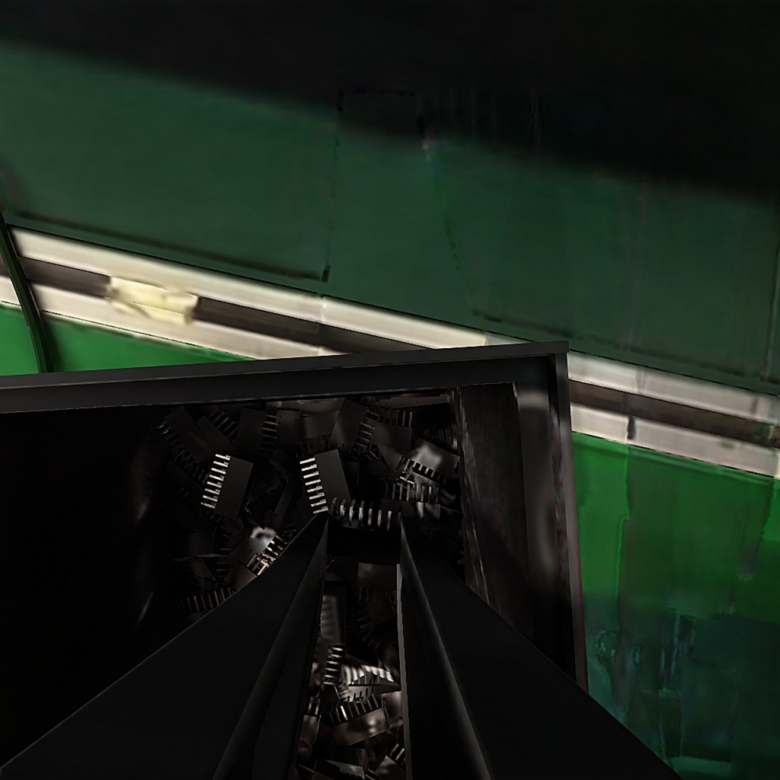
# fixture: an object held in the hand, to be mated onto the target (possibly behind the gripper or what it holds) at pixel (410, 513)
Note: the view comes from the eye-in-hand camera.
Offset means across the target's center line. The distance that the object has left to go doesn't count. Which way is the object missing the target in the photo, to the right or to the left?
It's missing it to the left.
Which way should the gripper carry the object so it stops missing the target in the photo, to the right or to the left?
It should carry it to the right.
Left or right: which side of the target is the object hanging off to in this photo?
left
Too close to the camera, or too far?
Too close.
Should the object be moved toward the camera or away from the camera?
away from the camera
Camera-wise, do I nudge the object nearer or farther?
farther
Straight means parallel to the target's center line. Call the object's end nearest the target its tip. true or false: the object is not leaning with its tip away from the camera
true
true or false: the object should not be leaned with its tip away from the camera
false
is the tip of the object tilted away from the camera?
no
